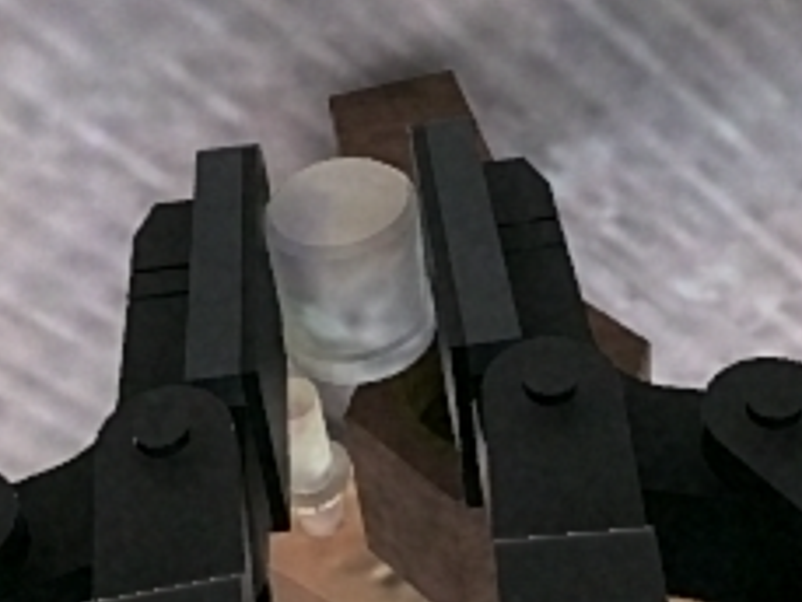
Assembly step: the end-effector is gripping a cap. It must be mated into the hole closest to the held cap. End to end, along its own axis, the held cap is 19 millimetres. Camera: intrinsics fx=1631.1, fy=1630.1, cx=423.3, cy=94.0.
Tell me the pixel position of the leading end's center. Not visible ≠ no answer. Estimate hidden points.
x=359, y=330
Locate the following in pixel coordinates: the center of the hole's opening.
x=497, y=376
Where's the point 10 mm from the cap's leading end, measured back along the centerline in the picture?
x=349, y=261
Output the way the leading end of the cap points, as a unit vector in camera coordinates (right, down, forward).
[0.09, 0.82, 0.56]
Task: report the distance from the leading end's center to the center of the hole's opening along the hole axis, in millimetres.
11
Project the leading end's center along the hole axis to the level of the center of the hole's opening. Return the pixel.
x=371, y=398
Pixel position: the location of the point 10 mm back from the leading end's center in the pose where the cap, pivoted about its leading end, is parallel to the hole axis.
x=348, y=265
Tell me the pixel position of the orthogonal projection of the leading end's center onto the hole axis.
x=491, y=308
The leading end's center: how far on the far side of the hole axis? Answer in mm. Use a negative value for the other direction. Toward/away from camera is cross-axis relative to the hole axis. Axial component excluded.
-1
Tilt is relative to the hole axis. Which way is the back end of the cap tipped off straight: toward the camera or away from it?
The back end is tipped away from the camera.
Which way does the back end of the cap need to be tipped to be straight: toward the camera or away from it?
The back end needs to be tipped toward the camera.
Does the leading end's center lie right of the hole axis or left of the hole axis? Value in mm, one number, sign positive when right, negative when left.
-15
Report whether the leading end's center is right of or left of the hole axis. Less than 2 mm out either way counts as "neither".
Left
